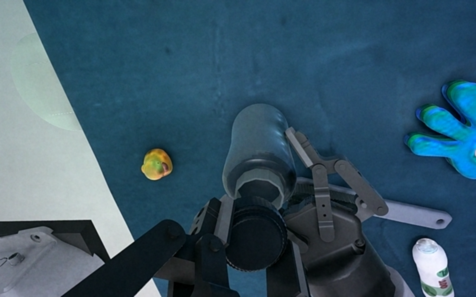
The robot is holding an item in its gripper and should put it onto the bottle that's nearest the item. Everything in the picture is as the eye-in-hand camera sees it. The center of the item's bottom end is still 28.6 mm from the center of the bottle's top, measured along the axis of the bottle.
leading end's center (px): (248, 227)
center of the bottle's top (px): (258, 198)
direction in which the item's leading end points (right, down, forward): [-0.08, -0.18, 0.98]
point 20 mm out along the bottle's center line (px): (257, 218)
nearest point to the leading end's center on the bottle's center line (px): (257, 228)
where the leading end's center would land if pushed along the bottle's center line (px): (250, 197)

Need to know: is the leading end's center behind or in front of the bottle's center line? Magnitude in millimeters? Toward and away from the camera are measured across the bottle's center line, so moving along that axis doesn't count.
in front, 0.3 mm

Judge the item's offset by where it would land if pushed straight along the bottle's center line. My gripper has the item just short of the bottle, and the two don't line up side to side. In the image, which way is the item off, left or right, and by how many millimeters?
Left, 5.5 mm

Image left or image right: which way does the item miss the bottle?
Image left

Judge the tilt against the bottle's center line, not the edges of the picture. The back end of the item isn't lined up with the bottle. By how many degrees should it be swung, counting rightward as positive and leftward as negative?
-9°

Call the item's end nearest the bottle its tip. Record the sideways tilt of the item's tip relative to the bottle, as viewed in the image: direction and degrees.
Left, 9°

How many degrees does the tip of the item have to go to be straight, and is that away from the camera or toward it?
18°, toward the camera
